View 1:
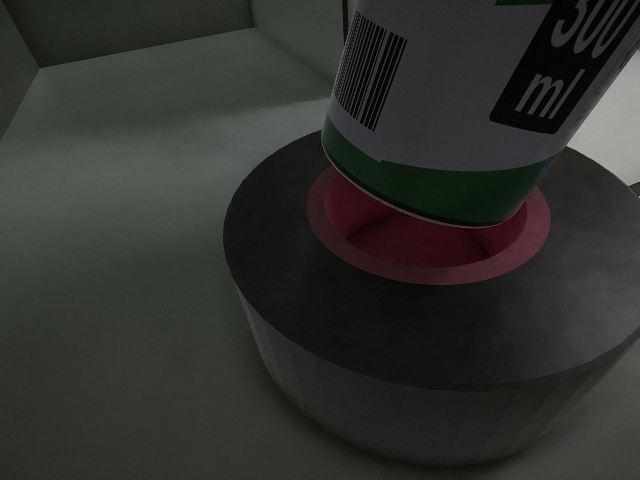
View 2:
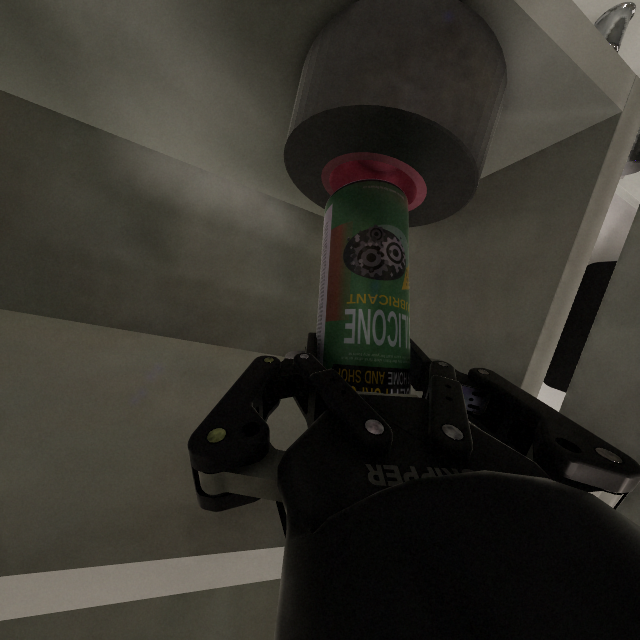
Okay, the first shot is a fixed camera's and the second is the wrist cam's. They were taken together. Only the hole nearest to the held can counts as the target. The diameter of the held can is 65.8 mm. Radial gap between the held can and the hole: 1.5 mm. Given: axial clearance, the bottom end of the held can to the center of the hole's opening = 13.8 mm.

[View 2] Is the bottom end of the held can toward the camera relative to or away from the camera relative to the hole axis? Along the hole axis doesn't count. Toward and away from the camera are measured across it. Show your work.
View 2: leading end at (364, 210), hole at (371, 190)
View 1: leading end at (415, 167), hole at (420, 197)
Let g be the gap along the axis, d the offset away from view 2's camera, and s the offset to the right in view 2
s ≈ -0.8 mm
In view 2 it looks 14.1 mm out along the axis: 0.89 g + 0.46 d = 14.1
In view 1 it looks 9.4 mm out along the axis: 0.81 g - 0.51 d - 0.29 s = 9.4
Solving: g = 13.8 mm, d = 3.9 mm
Final answer: Away
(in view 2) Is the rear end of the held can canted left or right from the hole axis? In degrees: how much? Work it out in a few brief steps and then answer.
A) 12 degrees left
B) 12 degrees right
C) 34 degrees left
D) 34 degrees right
Leading end at (364, 210)
50 mm back along its center line: (363, 267)
If it were straight, that would be at (348, 270)
The difference has a component of 12.9 px right
At about 1.24 px/mm, that's 12.9 / 1.24 = 10.4 mm
Its rear end leans asin(10.4 / 50) = 12° that way, so its leading end points left
Final answer: B
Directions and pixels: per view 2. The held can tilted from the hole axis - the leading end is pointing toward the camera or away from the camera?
Away
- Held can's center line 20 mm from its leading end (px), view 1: (443, 108)
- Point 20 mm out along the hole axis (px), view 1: (426, 146)
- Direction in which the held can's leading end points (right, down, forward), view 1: [-0.25, 0.74, 0.63]
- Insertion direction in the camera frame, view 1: [0.08, 0.74, 0.67]
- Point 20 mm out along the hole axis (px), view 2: (364, 215)
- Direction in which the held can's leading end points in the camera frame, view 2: [0.06, -0.98, 0.18]
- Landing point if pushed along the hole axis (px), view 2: (369, 192)
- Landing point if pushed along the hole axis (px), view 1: (412, 201)
